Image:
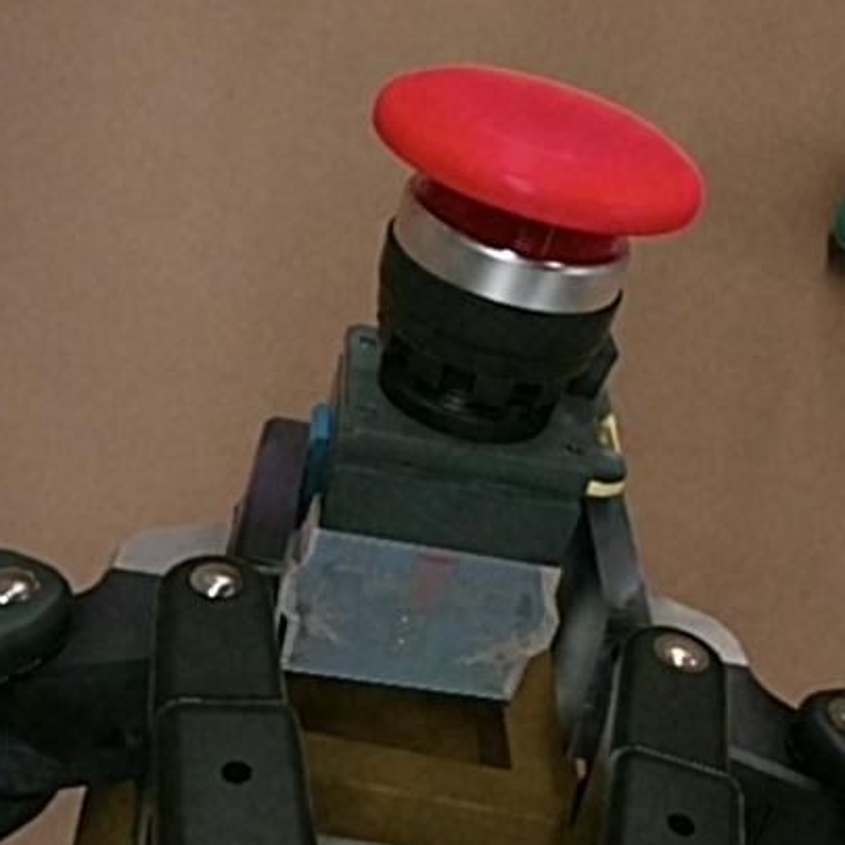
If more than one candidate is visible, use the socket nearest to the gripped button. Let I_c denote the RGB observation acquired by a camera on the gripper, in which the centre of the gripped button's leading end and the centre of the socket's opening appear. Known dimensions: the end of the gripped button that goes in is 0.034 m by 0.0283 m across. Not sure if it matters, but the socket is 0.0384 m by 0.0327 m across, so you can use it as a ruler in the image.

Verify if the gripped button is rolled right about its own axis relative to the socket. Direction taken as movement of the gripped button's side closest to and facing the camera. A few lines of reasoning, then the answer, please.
Across its leading end, its midline runs from (282, 612) to (496, 644)
Matched to the socket, that would run from (283, 608) to (497, 648)
So it's rolled about 3° right
So: yes
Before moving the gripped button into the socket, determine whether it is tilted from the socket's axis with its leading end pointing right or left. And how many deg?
0°
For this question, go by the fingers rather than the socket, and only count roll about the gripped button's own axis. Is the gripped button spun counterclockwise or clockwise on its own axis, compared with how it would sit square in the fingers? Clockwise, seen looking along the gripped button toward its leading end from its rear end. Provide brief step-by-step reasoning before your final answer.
Across its leading end, its midline runs from (282, 612) to (496, 644)
Square in the fingers, that would run from (283, 607) to (497, 649)
So it's rolled about 4° counterclockwise
So: counterclockwise
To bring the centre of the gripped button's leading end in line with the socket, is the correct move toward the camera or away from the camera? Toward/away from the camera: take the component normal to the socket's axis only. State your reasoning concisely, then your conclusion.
Leading end at (392, 628), socket at (377, 674)
Gap along the axis ≈ 6.6 mm
Pushed straight in, it lands at (380, 665)
Its miss has a component of 9.7 px away from the camera
Scale that way ≈ 3.76 px/mm
Offset = 9.7 / 3.76 = 2.6 mm
So: toward
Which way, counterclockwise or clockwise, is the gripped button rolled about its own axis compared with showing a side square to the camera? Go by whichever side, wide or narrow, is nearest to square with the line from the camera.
counterclockwise
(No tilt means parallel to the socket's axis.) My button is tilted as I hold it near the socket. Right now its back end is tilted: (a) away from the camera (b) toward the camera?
b
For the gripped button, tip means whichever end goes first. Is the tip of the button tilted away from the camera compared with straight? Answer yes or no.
yes
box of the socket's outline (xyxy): [233, 590, 513, 771]
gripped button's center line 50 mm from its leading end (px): (483, 334)
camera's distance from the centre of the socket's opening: 17.4 cm
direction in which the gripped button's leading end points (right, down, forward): [-0.28, 0.83, 0.49]
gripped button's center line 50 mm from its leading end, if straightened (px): (493, 313)
